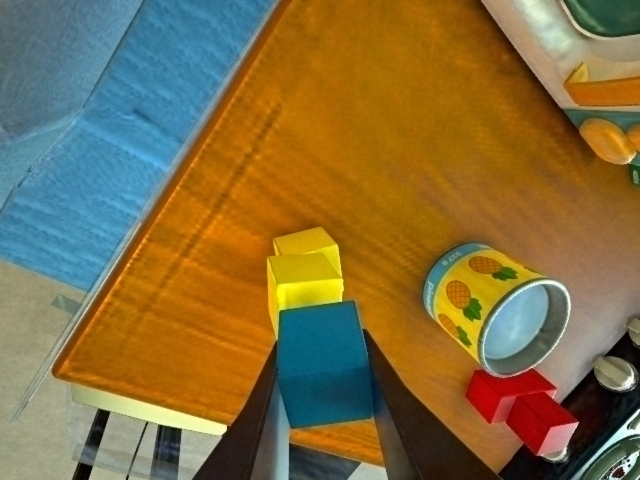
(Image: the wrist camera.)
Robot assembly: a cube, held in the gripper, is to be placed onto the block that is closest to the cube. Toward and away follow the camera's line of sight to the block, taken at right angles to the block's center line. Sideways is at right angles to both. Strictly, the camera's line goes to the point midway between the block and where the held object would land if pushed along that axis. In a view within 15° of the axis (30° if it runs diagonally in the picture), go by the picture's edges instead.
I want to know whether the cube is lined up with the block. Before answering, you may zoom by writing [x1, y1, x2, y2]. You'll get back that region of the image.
[200, 210, 420, 430]
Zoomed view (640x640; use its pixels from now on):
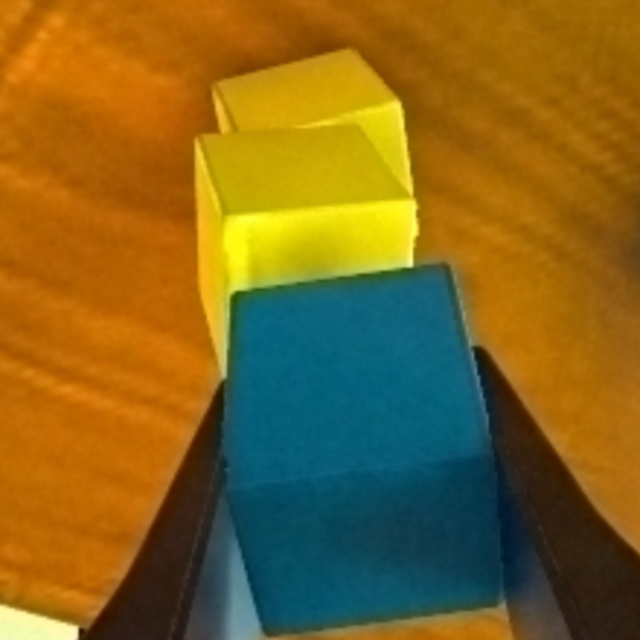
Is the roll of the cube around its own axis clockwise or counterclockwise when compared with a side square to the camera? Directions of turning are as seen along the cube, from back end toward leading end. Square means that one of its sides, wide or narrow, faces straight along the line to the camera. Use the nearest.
Counterclockwise
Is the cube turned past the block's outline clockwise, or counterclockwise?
counterclockwise
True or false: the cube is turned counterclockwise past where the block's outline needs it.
True
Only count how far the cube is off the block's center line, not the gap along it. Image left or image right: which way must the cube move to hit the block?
Image left
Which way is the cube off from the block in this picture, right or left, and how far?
Right, 0.7 mm
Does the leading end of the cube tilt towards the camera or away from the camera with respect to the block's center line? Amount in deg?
Towards, 5°
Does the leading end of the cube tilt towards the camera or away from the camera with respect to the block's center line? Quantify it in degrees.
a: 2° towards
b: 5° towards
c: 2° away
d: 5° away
b
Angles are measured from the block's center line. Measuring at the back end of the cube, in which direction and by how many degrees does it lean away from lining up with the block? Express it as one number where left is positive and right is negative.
+15°
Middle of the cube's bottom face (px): (353, 353)
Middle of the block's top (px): (322, 299)
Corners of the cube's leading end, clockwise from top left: (228, 288), (451, 257), (465, 410), (267, 438)
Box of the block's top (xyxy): [221, 195, 419, 401]
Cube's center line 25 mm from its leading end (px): (369, 520)
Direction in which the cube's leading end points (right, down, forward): [-0.07, -0.53, 0.84]
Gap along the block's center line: 13.8 mm
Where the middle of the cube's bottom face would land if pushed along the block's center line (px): (326, 297)
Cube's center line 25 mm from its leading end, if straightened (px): (417, 486)
